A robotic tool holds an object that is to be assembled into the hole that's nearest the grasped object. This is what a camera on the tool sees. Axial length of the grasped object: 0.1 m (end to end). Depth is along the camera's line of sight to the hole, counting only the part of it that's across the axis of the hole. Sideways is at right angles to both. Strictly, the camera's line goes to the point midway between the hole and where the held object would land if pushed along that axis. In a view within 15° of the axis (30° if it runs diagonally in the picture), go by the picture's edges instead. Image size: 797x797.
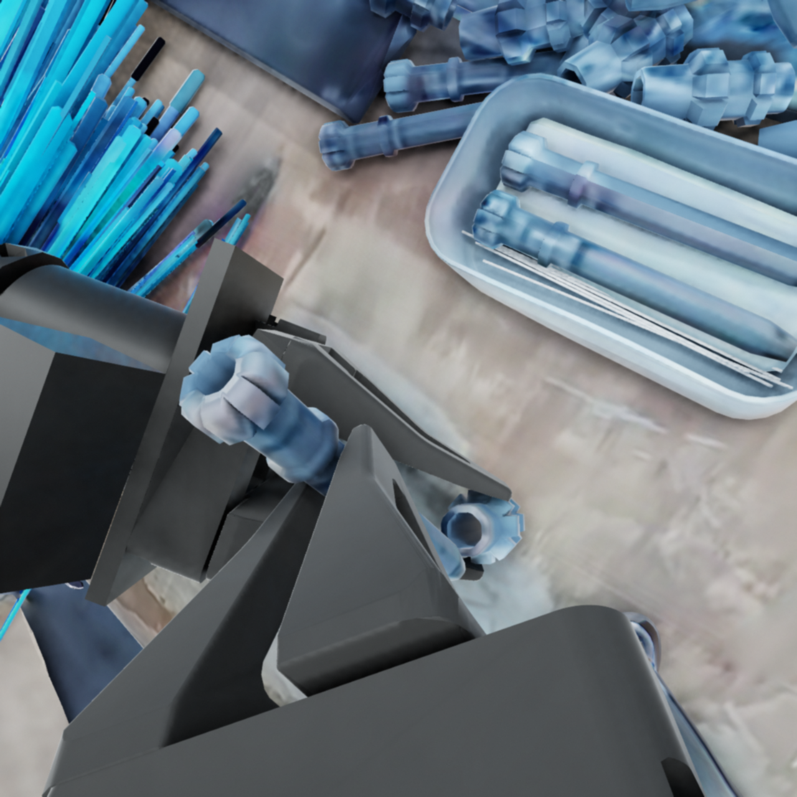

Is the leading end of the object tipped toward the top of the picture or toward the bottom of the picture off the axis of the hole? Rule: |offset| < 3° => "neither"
Down
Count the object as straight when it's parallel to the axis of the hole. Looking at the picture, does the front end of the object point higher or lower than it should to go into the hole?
lower
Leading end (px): (454, 568)
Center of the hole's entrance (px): (464, 530)
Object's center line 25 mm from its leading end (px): (414, 535)
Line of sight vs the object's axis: 29.7°
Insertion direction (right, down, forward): [0.39, 0.10, 0.91]
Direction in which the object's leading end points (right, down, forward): [0.45, 0.51, 0.73]
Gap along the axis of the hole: 8.7 mm
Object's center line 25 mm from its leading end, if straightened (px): (420, 582)
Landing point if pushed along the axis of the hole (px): (463, 564)
